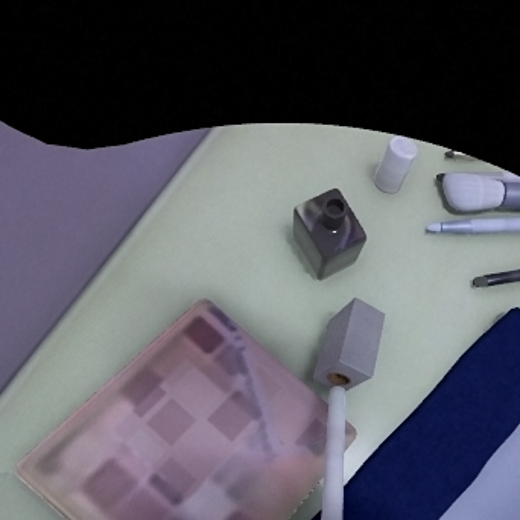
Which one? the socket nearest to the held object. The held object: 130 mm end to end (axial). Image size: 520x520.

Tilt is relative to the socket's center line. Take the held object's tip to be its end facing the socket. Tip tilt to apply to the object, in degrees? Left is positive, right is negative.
-9°
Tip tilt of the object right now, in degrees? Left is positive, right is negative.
+9°
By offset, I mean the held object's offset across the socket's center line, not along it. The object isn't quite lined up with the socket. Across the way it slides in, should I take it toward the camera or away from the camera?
toward
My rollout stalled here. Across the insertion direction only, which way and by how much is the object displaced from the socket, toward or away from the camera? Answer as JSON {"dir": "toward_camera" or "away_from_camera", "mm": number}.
{"dir": "away_from_camera", "mm": 3.5}
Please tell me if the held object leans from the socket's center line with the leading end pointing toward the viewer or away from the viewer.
Away
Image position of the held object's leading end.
[337, 389]
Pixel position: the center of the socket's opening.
[338, 379]
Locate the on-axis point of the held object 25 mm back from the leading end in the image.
[335, 438]
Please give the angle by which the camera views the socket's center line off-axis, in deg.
64
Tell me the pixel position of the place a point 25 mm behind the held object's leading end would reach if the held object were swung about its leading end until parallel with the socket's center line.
[324, 442]
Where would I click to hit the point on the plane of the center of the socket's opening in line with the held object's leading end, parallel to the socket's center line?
[339, 382]
